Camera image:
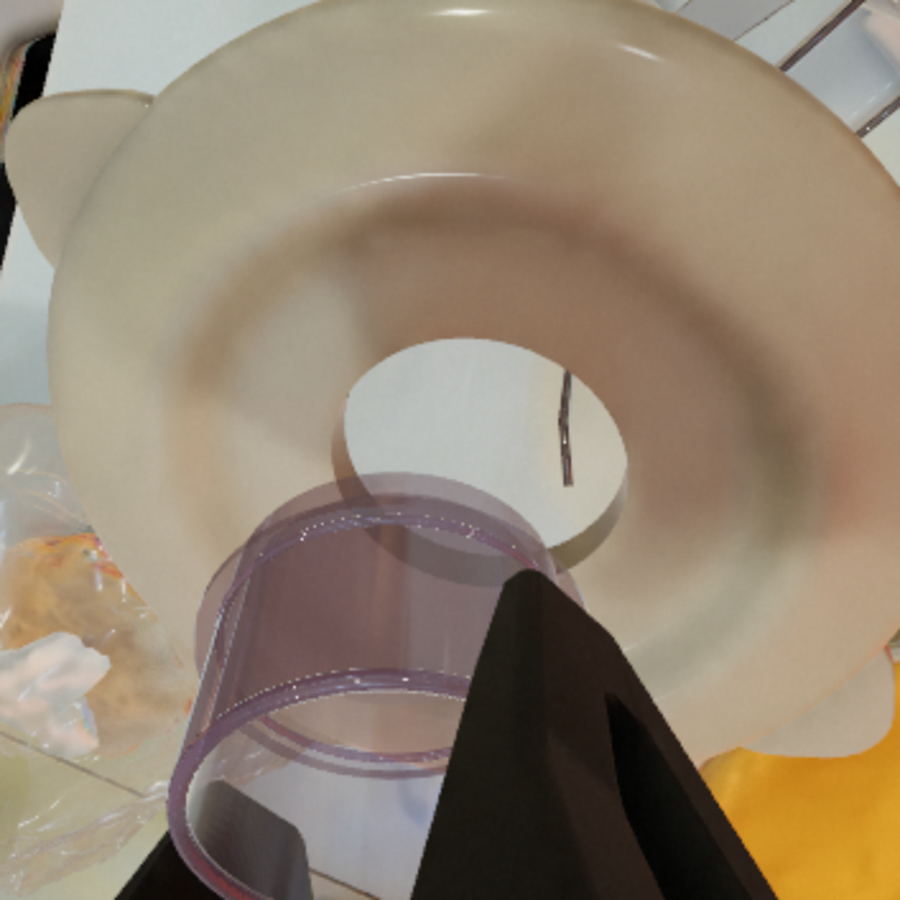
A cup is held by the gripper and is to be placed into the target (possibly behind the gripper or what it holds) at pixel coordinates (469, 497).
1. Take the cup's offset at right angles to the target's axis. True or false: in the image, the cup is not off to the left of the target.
False
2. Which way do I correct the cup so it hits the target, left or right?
right
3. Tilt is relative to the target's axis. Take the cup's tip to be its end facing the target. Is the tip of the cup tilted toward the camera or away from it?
toward
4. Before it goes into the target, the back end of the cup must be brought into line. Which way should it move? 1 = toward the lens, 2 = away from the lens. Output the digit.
1
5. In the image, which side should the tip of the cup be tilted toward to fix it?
Right
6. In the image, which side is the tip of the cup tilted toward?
Left
